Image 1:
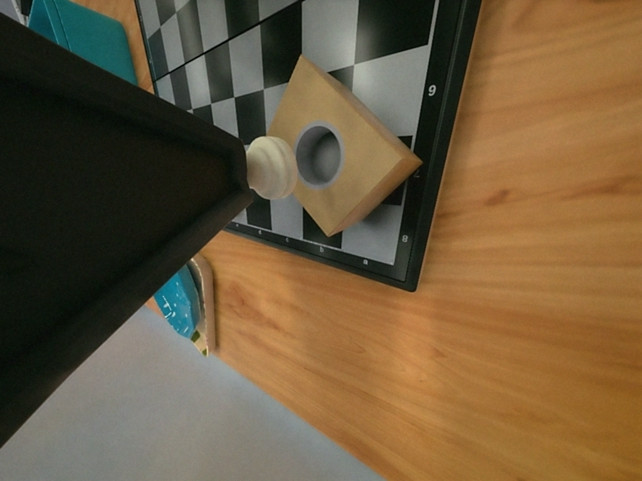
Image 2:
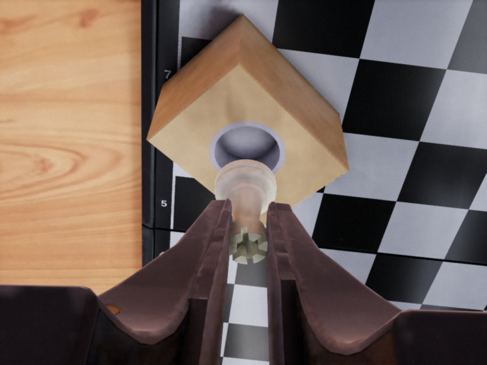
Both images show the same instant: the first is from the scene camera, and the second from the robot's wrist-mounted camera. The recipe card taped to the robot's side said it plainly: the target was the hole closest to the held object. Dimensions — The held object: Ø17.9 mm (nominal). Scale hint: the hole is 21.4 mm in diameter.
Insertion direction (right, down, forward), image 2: [0.04, -0.63, 0.78]
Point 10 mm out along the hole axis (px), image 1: (300, 155)
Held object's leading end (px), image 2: (245, 183)
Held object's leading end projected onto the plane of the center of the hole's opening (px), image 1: (317, 169)
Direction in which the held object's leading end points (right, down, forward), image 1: [0.60, -0.31, 0.74]
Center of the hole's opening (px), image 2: (247, 153)
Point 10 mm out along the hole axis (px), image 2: (245, 172)
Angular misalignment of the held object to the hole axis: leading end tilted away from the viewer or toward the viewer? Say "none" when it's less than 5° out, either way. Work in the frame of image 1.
none
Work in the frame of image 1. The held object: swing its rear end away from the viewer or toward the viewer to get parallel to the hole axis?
Toward
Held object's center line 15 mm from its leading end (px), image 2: (246, 217)
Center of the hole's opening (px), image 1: (316, 157)
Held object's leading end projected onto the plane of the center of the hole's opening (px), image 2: (247, 141)
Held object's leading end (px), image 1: (277, 169)
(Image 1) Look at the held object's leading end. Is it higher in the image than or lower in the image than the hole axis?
Lower
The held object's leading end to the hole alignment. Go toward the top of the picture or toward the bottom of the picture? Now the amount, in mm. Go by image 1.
Up, 4.7 mm
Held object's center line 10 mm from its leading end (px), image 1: (249, 170)
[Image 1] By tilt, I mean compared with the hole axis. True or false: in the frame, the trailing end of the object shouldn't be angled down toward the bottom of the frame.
True
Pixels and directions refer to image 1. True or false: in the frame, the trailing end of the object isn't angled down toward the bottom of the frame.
False
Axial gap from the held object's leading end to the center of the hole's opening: 21.5 mm
